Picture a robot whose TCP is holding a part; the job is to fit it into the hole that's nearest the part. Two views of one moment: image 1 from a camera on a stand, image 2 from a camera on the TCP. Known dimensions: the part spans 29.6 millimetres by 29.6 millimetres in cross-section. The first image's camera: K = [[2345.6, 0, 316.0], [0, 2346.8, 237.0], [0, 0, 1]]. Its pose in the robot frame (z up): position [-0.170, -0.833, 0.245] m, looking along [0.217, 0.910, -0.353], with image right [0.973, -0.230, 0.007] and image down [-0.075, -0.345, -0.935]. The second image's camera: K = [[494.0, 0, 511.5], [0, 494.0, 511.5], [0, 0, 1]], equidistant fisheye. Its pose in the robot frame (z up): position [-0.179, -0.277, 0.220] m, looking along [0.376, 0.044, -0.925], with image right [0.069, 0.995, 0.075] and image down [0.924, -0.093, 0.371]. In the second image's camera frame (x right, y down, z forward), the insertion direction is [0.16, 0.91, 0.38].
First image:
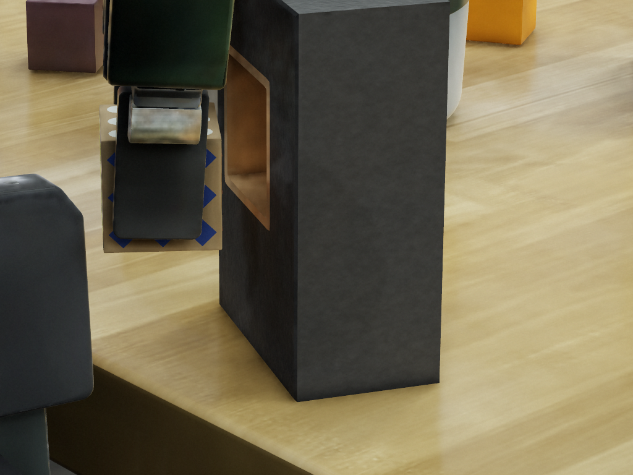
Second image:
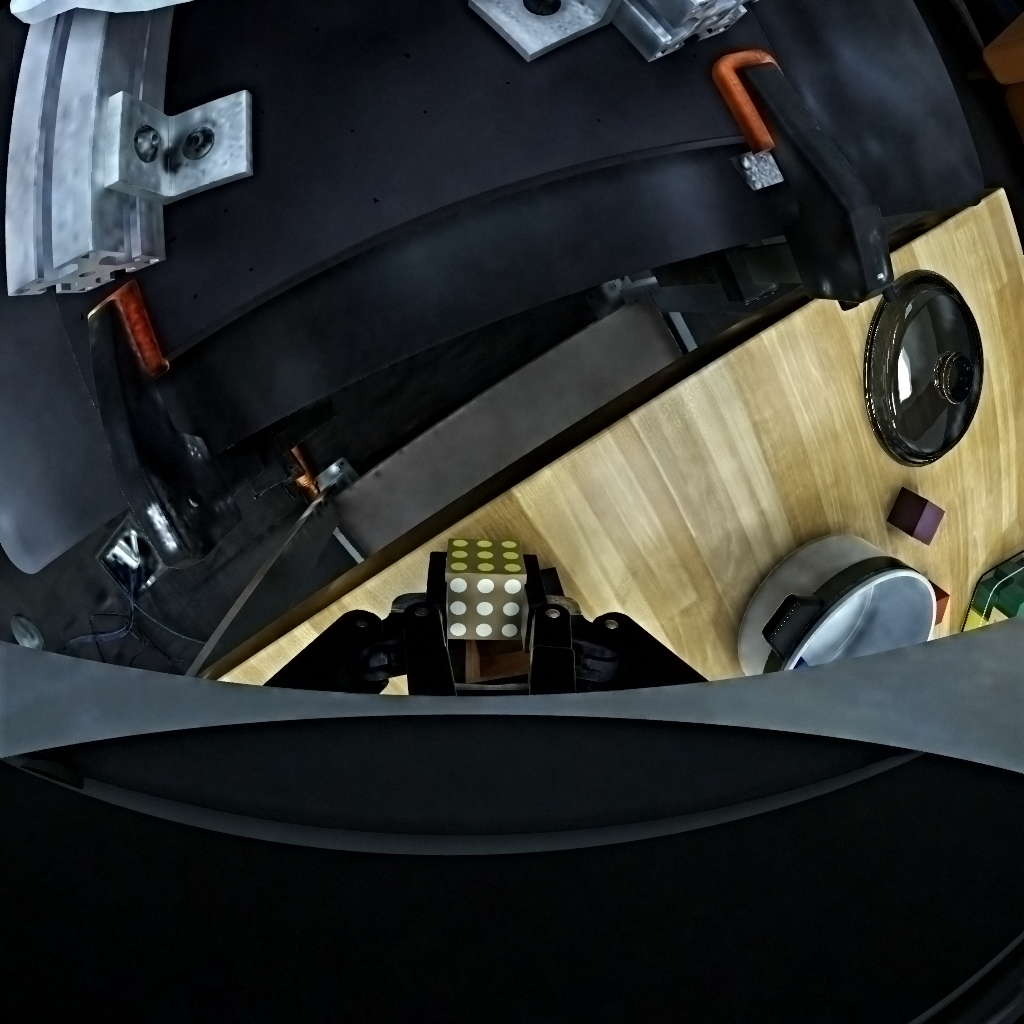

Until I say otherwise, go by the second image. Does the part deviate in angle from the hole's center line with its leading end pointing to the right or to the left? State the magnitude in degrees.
left, 13°

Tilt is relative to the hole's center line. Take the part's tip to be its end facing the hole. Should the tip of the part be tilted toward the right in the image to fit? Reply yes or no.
yes

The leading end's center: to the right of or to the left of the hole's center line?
left

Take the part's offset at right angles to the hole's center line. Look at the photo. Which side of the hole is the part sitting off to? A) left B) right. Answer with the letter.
A

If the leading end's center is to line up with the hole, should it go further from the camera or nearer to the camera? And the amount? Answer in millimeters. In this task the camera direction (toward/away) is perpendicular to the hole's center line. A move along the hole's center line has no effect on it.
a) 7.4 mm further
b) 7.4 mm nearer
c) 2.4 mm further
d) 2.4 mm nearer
b

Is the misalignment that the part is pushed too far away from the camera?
Yes
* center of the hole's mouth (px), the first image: (246, 133)
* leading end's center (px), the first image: (218, 175)
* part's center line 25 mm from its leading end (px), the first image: (119, 177)
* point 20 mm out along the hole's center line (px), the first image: (170, 141)
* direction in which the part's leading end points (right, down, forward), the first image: [0.99, -0.03, 0.10]
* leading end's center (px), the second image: (482, 619)
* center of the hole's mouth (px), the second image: (513, 644)
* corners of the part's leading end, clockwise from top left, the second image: (447, 599), (515, 600), (521, 640), (444, 639)
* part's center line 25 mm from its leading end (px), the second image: (484, 565)
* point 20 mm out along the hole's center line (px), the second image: (504, 604)
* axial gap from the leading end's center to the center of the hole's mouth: 10.5 mm
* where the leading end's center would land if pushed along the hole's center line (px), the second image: (487, 639)
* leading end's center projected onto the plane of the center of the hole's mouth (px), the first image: (258, 171)
